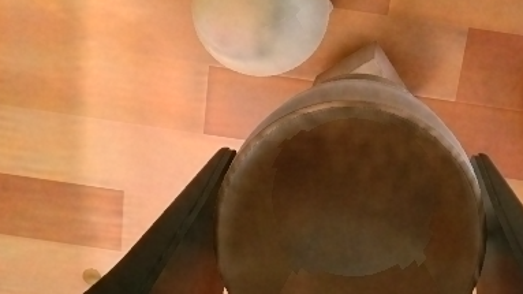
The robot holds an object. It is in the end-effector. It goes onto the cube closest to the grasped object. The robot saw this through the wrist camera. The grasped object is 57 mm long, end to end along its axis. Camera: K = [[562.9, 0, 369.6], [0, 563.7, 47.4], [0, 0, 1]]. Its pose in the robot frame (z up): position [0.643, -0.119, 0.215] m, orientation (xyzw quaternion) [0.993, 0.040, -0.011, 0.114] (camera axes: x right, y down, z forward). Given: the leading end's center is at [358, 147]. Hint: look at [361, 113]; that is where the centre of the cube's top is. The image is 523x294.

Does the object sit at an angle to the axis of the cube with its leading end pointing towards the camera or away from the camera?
Away
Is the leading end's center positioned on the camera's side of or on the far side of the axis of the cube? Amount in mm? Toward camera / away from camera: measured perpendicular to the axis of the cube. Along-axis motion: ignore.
5.4 mm to the camera's side
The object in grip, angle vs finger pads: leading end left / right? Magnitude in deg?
0°
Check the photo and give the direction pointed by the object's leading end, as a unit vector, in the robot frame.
[-0.02, -0.14, -0.99]
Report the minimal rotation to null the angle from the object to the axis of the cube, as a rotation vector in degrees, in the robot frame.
[8, -1, 0]
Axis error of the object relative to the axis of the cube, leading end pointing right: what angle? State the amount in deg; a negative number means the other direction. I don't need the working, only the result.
0
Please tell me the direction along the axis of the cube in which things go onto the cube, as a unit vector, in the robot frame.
[0.00, 0.00, -1.00]
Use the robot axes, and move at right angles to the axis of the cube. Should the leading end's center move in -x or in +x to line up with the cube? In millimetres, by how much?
0.5 mm -x
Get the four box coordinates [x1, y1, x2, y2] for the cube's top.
[304, 58, 418, 166]
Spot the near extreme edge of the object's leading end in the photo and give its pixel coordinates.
[367, 73]
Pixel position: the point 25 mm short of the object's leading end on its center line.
[355, 176]
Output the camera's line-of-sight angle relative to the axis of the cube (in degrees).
20
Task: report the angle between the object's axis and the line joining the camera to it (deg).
15
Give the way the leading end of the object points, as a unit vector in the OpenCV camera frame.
[0.00, -0.09, 1.00]
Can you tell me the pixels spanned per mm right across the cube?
2.9
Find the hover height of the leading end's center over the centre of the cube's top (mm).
41.9
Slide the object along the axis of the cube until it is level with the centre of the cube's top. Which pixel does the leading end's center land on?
[364, 99]
